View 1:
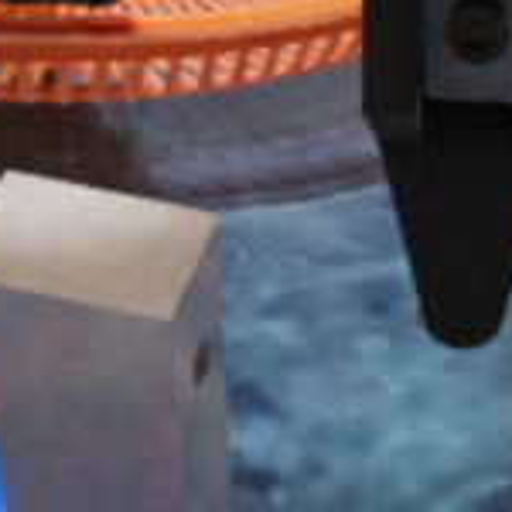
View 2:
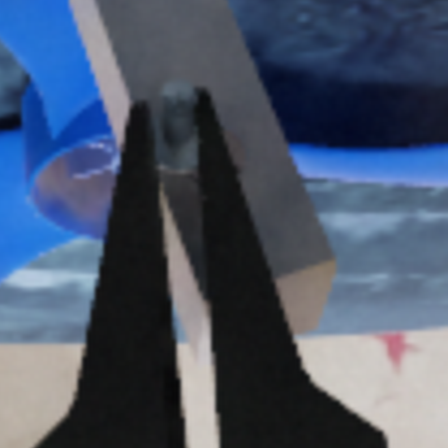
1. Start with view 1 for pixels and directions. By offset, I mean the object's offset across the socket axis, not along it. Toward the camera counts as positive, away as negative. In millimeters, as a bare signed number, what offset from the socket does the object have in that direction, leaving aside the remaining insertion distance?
2

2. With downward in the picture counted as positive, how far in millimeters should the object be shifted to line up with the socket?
+11 mm
